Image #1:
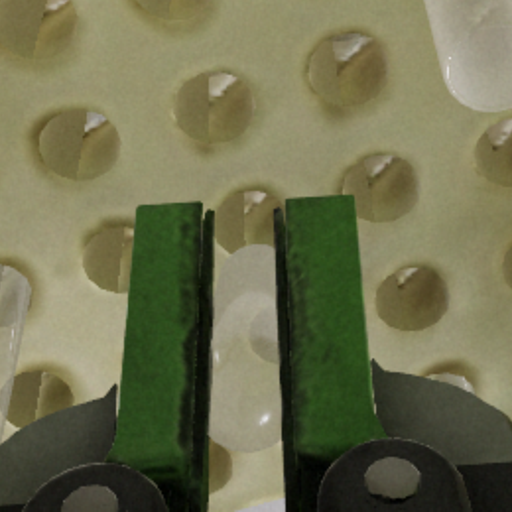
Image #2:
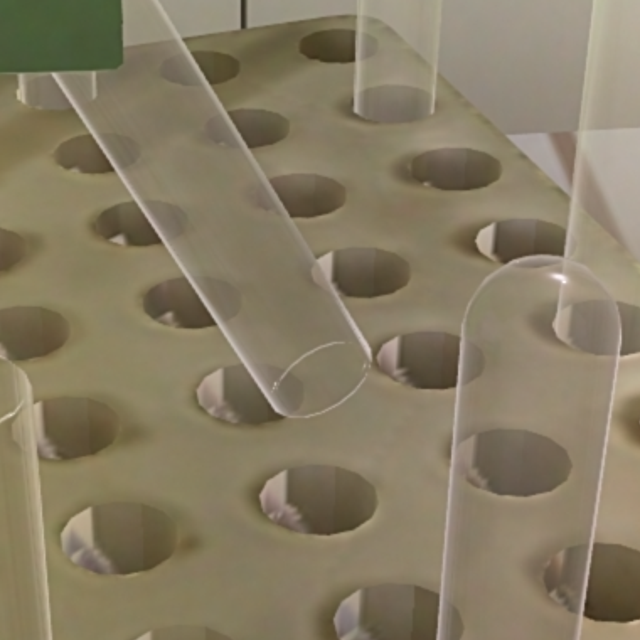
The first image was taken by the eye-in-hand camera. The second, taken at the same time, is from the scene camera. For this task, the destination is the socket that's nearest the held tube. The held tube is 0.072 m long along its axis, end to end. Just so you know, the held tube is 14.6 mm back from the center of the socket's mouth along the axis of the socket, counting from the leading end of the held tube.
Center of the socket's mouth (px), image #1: (251, 225)
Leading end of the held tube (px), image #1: (257, 283)
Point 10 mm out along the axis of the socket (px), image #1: (252, 264)
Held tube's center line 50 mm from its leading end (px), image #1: (251, 356)
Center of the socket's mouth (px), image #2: (318, 499)
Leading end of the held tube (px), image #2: (321, 379)
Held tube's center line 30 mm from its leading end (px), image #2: (176, 151)
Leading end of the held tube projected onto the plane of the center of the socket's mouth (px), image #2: (318, 496)
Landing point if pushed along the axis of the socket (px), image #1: (255, 224)
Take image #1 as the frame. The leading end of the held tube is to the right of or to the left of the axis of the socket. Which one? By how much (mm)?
Right, 0.5 mm
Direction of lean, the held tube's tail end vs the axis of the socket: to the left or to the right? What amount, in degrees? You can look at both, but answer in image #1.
Left, 1 deg
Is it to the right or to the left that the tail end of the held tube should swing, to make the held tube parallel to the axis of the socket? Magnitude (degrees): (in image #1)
Right, 1 deg
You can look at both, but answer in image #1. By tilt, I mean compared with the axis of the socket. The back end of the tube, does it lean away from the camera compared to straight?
No
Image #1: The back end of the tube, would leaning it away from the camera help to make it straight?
Yes
